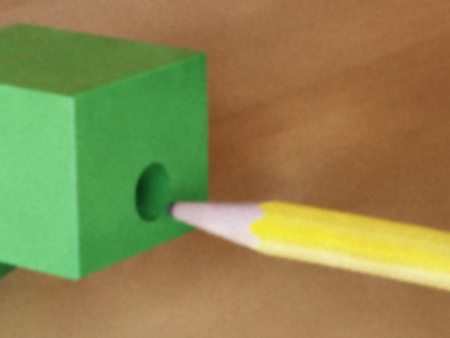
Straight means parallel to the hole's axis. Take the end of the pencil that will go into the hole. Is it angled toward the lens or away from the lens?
Toward the lens
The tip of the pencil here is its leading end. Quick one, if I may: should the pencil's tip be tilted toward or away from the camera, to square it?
Away
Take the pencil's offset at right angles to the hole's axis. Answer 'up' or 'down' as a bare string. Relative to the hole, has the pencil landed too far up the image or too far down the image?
down
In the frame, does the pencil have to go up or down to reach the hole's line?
It has to go up in the frame.
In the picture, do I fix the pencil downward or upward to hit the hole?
Fix it upward in the picture.
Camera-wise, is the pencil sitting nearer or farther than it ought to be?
farther
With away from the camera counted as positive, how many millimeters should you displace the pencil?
-0.8 mm
